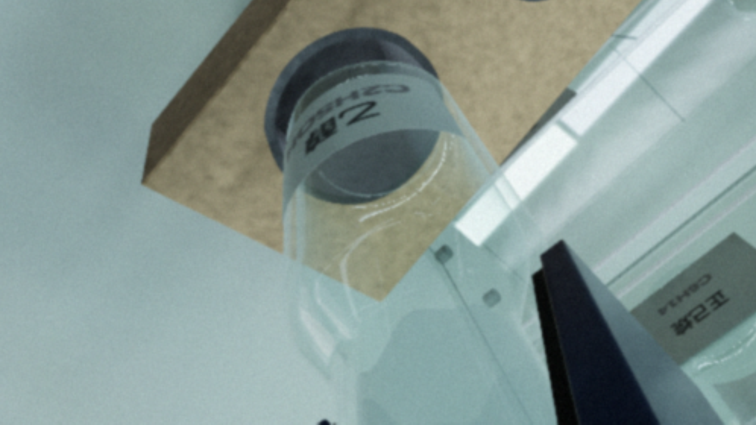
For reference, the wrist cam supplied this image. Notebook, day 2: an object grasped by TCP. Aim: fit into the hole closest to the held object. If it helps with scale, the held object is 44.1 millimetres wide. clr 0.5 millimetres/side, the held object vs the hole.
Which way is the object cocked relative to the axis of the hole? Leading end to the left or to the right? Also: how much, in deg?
11 degrees right
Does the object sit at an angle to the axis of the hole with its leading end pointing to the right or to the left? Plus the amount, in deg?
11 degrees right
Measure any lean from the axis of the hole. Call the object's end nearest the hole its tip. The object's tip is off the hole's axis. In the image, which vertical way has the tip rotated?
Up
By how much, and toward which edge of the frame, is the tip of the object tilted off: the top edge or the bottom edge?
7° toward the top edge
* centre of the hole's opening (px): [361, 122]
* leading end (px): [375, 139]
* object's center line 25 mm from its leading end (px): [392, 199]
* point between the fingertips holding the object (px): [487, 417]
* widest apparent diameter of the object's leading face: 172 px
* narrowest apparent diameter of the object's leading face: 147 px
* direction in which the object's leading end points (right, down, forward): [-0.21, -0.52, 0.83]
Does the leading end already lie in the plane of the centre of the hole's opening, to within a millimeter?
no
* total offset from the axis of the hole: 0.001 m
